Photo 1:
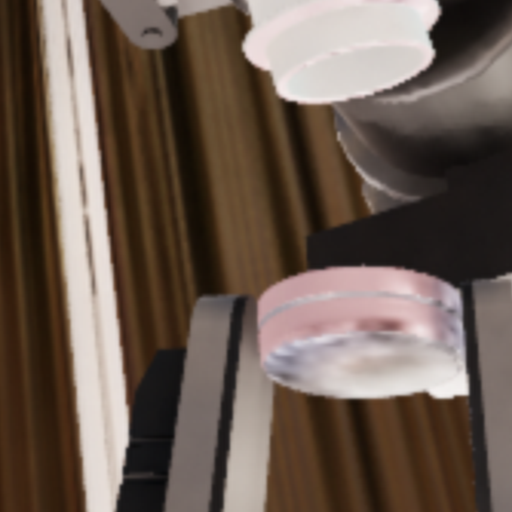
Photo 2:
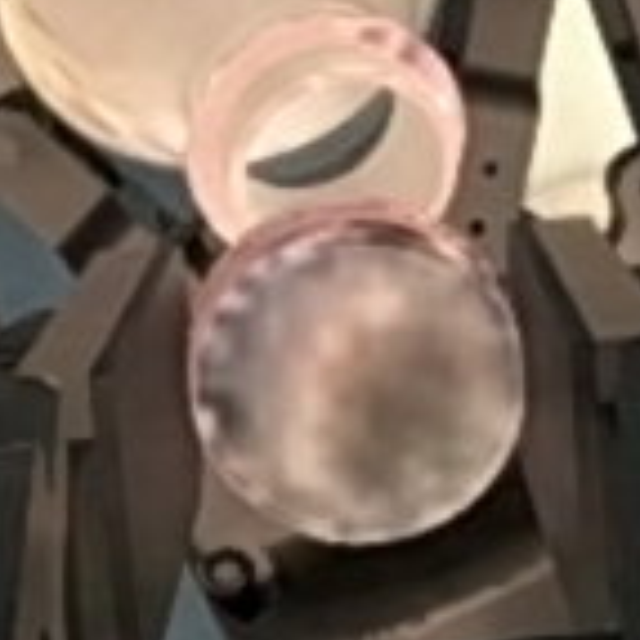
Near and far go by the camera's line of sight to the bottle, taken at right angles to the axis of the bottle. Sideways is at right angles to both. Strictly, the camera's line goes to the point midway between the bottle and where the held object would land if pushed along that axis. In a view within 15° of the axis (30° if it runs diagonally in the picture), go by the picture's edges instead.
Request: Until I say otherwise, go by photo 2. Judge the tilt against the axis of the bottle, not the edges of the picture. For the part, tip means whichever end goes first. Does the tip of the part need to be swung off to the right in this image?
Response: No.

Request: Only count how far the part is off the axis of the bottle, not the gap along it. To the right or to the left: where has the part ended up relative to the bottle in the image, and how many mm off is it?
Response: To the left, 6 mm

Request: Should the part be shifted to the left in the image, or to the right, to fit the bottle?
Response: It should be shifted to the right.

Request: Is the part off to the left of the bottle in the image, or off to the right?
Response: It's off to the left.

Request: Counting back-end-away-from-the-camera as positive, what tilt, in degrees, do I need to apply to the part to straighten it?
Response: 19.5 degrees

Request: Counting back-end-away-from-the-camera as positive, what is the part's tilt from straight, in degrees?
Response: -19.5 degrees

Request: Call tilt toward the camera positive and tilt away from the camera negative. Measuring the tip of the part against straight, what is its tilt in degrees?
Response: -19.5°

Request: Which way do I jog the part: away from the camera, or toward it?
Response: away

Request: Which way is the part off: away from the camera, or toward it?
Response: toward

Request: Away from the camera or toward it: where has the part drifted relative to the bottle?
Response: Toward it
